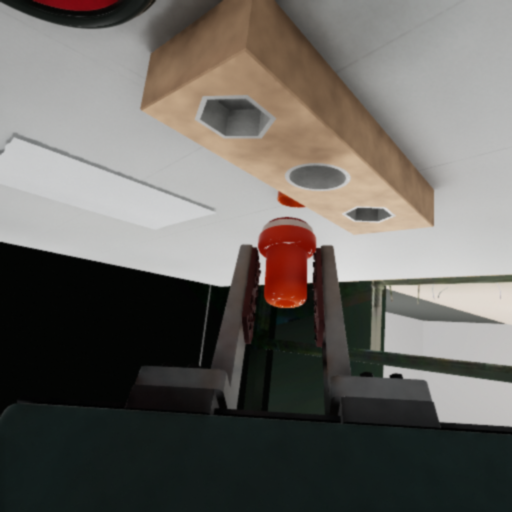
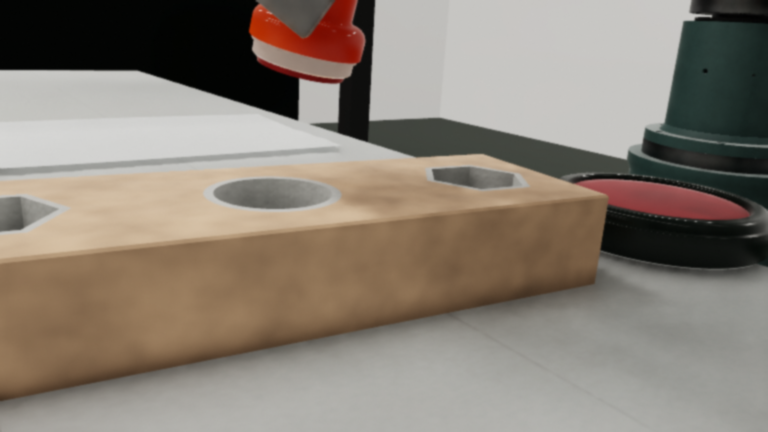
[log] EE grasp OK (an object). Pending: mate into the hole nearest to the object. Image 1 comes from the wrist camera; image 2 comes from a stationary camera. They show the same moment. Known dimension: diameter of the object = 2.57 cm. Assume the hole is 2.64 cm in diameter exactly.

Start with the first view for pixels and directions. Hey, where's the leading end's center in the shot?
(287, 228)
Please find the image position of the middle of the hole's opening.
(317, 178)
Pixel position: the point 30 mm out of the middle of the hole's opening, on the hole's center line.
(312, 239)
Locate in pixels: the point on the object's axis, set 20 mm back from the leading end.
(286, 269)
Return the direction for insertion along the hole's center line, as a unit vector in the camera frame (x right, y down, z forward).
[0.11, -0.97, 0.21]
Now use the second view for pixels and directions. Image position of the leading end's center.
(300, 69)
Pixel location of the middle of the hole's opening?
(273, 192)
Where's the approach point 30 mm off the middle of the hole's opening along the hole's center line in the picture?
(274, 55)
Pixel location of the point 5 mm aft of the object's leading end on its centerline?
(305, 48)
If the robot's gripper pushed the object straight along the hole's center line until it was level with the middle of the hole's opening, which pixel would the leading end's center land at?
(298, 181)
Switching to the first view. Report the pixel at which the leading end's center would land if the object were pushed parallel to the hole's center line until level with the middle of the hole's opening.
(292, 174)
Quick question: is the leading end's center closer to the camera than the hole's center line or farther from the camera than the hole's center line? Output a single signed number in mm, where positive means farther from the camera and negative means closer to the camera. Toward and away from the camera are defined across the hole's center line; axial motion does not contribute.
-3
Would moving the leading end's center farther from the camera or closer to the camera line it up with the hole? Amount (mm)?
3 mm farther
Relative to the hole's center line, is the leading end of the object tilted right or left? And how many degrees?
3 degrees left
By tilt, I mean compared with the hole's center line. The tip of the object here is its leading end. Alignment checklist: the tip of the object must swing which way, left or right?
right
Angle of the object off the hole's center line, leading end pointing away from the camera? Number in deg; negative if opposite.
13
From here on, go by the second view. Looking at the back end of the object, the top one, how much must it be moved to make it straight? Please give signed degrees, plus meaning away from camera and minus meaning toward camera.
+7°
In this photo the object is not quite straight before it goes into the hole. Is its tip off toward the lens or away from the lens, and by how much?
Away from the lens, 7°
